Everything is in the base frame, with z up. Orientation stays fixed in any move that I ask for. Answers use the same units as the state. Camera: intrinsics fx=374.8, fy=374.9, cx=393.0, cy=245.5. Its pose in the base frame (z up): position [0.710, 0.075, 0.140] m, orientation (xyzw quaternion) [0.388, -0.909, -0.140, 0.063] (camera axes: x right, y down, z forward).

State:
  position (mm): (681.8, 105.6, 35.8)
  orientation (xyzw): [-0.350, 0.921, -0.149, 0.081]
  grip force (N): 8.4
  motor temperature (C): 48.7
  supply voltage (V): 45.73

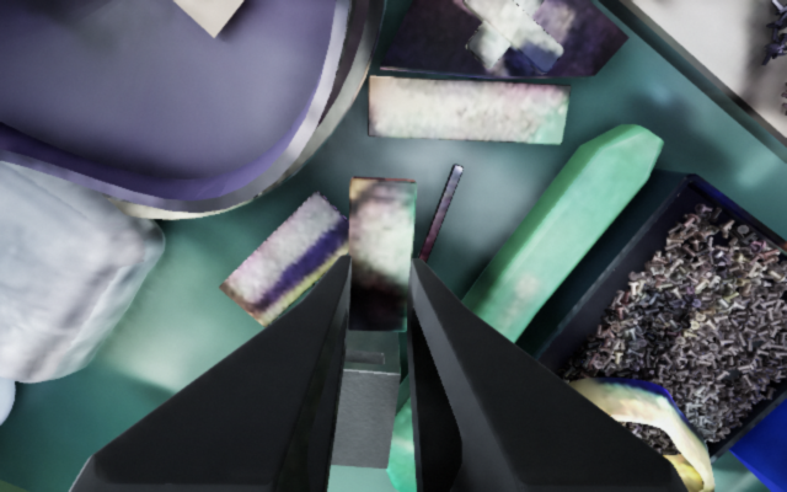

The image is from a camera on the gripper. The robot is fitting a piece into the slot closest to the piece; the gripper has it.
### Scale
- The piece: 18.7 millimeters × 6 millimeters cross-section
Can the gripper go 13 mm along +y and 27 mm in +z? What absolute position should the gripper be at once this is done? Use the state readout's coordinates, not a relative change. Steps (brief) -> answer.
Now at (681.8, 105.6, 35.8)
Move by (0.0, 13.0, 27.0)
x: 681.8 + 0.0 = 681.8
y: 105.6 + 13.0 = 118.6
z: 35.8 + 27.0 = 62.8
So: (681.8, 118.6, 62.8)
